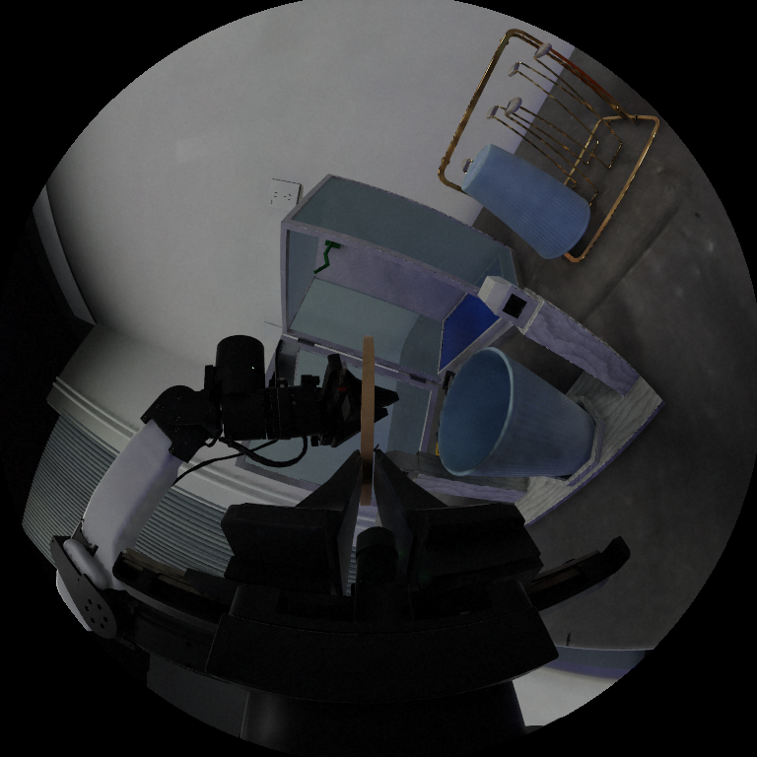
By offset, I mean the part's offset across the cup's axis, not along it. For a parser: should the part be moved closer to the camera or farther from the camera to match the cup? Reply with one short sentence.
It should be moved closer to the camera.
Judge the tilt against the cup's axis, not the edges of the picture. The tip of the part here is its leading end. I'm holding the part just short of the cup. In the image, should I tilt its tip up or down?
Down
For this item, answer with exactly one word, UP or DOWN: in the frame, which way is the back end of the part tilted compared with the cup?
DOWN
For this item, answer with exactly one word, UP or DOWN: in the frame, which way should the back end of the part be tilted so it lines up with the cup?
UP
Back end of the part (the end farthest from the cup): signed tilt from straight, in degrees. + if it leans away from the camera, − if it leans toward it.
7°
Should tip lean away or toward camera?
away
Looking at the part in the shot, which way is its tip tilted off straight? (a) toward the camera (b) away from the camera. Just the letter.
a
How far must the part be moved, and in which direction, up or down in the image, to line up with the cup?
24.8 mm up
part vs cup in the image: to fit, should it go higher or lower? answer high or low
high
